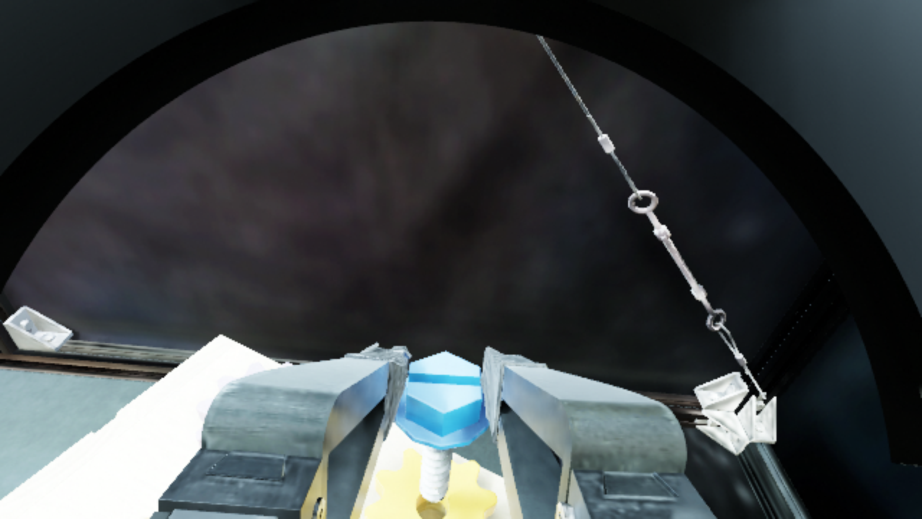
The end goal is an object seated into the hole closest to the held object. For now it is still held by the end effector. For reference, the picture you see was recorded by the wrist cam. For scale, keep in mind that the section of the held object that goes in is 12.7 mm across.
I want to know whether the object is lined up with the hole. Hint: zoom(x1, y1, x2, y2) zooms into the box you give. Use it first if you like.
zoom(360, 369, 510, 519)
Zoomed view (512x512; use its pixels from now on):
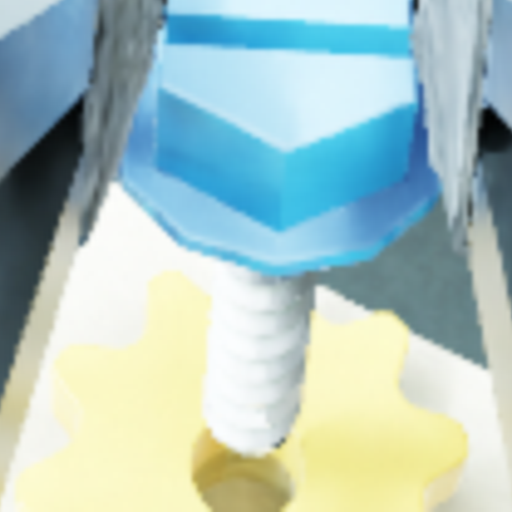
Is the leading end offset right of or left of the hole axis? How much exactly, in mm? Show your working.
Leading end at [253, 408], hole at [248, 463]
Gap along the axis ≈ 12.5 mm
Pushed straight in, it lands at [244, 462]
Its miss has a component of 3.8 px left
Scale that way ≈ 8.4 px/mm
Offset = 3.8 / 8.4 = 0.5 mm
Final answer: 0.5 mm left
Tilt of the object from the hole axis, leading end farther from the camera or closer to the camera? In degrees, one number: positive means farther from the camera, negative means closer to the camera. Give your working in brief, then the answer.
If it were straight, the object would be seen about 28° from end-on
It's seen about 33° from end-on
Its top leans 33 - 28 = 5° farther from the camera, so its leading end points closer to the camera
Final answer: -5
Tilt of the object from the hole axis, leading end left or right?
Right
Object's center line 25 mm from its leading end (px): [267, 266]
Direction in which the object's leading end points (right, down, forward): [-0.09, 0.86, 0.51]
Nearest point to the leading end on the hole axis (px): [257, 409]
